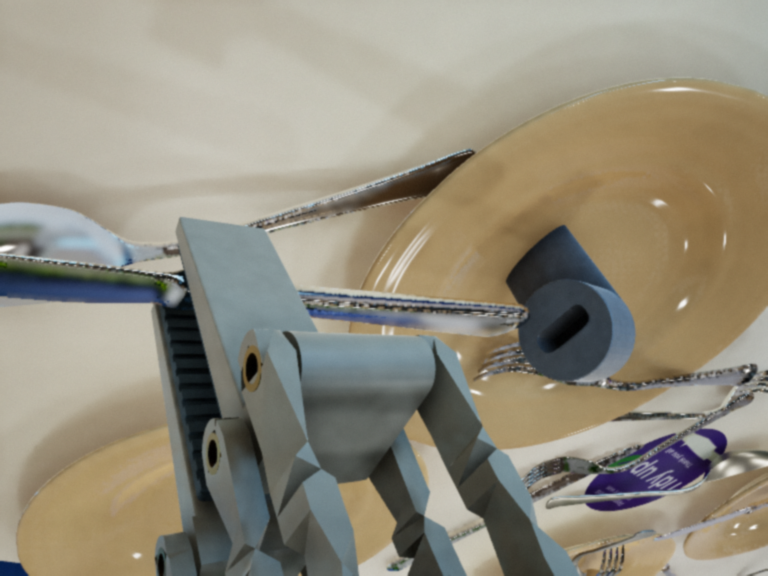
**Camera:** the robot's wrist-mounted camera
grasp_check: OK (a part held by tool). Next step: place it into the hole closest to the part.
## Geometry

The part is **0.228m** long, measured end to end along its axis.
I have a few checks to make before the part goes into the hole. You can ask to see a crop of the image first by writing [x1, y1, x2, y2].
[290, 170, 650, 530]
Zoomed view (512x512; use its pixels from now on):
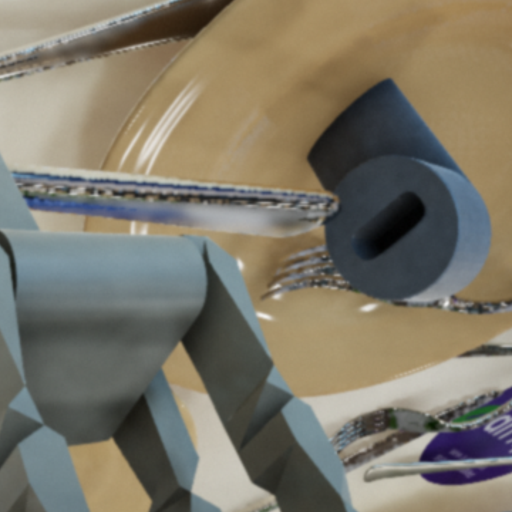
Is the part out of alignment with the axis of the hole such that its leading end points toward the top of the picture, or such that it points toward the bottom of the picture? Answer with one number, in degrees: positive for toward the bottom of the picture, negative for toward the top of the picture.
-2
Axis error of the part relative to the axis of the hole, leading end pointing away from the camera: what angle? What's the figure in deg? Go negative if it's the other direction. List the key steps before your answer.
If it were straight, the part would be seen about 31° from end-on
It's seen about 43° from end-on
Its back end leans 43 - 31 = 12° further from the camera, so its leading end points nearer to the camera
So: -12
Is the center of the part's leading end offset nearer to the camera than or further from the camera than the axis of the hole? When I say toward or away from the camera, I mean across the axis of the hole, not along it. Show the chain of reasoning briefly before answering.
Leading end at (325,217), hole at (387,227)
Gap along the axis ≈ 28.1 mm
Pushed straight in, it lands at (381,225)
Its miss has a component of 6.0 px further from the camera
Scale that way ≈ 3.61 px/mm
Offset = 6.0 / 3.61 = 1.7 mm
So: further
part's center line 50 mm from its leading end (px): (153,199)
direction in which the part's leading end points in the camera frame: [0.82, 0.11, 0.56]
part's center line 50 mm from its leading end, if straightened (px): (190,196)
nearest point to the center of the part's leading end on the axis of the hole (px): (331,218)
